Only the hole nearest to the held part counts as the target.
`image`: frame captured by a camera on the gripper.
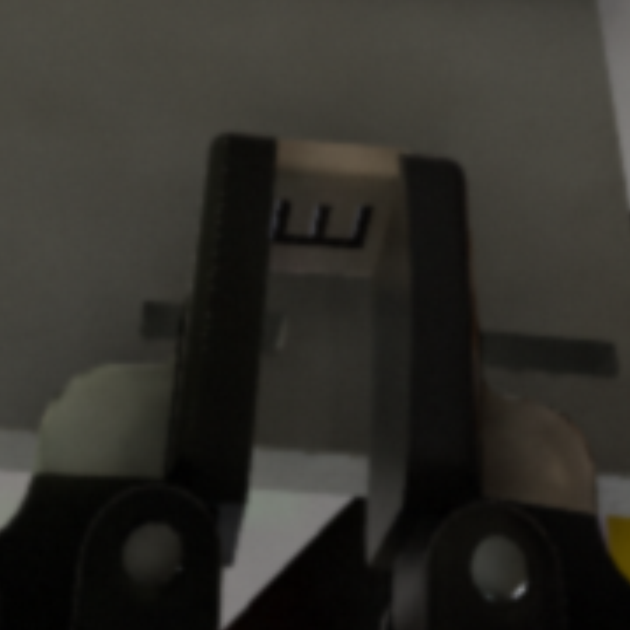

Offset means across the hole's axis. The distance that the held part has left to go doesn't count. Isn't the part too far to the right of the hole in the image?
Yes
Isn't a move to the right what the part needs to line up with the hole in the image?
No
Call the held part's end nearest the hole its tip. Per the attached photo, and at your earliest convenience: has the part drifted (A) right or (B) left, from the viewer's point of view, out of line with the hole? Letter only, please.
A
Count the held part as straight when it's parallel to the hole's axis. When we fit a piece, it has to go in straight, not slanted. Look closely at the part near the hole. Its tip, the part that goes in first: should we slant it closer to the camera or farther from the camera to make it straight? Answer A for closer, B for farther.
B
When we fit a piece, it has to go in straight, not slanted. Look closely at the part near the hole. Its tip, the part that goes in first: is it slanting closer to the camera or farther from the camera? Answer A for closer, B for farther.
A
